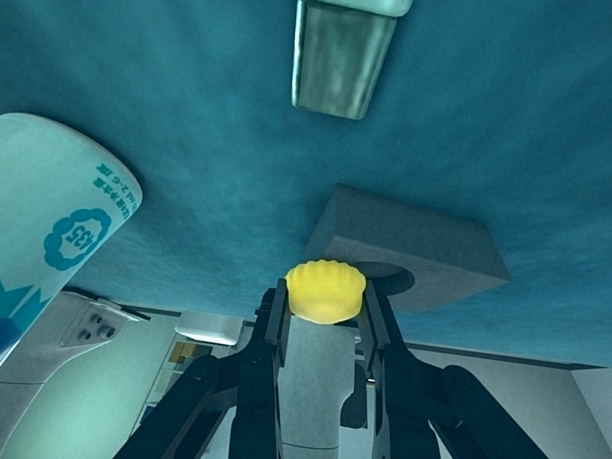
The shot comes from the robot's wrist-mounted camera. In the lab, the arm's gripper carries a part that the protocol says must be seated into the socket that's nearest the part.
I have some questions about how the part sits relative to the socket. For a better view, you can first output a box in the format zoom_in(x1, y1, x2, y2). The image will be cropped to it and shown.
zoom_in(200, 90, 470, 360)
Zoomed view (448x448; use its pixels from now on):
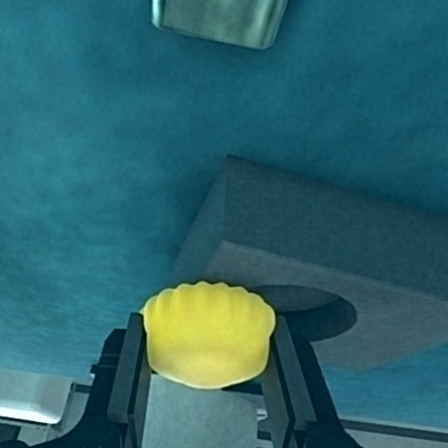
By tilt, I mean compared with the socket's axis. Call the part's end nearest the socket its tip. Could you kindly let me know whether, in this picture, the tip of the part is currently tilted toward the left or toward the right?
The tip is tilted toward the left.
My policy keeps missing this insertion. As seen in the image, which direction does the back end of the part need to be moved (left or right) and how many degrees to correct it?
Left, 5.5 degrees
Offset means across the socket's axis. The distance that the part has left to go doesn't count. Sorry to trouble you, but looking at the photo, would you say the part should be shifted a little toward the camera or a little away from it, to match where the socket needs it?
away
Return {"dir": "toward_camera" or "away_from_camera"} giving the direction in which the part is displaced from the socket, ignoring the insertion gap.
{"dir": "toward_camera"}
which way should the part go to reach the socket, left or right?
right
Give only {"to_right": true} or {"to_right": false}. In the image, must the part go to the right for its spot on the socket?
{"to_right": true}
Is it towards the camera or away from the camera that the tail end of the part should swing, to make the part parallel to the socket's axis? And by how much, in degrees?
4.8 degrees away
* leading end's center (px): x=206, y=314
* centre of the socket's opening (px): x=280, y=318
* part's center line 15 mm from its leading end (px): x=206, y=357
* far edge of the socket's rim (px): x=275, y=343
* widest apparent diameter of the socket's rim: 146 px
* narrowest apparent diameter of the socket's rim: 59 px
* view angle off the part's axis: 61.3 degrees
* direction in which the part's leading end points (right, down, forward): [0.05, -0.74, 0.67]
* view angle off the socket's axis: 66.4 degrees
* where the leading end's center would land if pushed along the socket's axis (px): x=206, y=307
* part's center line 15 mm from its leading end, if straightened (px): x=202, y=358
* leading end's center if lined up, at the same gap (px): x=281, y=325
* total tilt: 7.3 degrees
